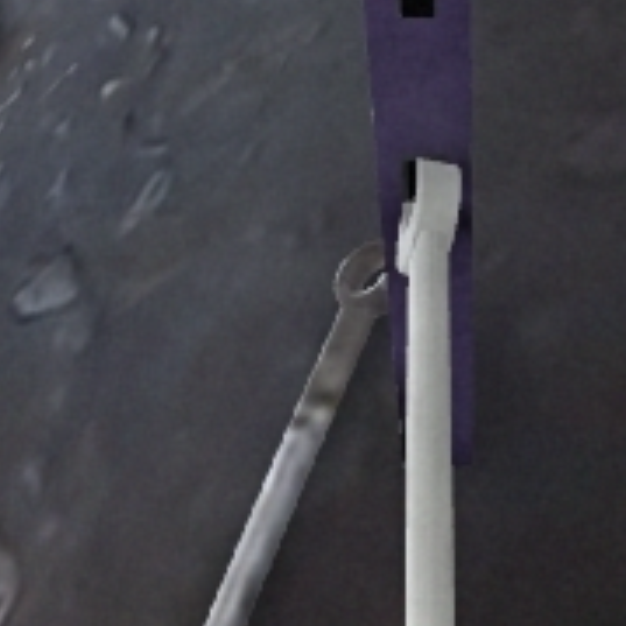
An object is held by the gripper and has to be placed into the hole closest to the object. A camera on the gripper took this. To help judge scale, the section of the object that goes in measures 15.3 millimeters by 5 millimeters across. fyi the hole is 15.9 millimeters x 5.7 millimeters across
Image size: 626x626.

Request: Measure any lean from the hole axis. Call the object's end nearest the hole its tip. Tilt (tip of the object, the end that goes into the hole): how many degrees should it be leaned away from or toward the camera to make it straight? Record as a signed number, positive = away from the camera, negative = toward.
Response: -8°
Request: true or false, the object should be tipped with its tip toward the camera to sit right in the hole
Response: true
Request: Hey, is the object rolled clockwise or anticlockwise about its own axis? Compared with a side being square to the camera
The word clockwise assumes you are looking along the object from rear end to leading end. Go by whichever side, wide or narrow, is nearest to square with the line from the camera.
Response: Clockwise
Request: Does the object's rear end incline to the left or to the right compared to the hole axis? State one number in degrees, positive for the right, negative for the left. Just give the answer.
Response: 0
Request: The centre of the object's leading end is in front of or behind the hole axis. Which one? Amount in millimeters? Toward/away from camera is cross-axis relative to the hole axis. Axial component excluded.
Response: 5 mm in front
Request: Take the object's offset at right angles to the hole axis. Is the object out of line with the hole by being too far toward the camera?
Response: Yes
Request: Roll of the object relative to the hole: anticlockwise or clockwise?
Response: Clockwise
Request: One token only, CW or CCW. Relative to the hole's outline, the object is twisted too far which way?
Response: CW
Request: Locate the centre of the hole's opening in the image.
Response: (425,200)
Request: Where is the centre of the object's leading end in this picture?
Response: (428,183)
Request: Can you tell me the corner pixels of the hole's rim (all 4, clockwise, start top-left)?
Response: (402,160), (445,159), (447,237), (407,238)
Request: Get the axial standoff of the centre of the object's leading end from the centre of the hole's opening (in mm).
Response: 1
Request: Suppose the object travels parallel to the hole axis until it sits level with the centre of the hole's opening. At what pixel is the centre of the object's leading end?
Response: (428,177)
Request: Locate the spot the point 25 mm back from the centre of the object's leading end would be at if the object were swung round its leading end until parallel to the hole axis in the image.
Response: (429,329)
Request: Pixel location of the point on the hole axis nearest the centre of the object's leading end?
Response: (425,205)
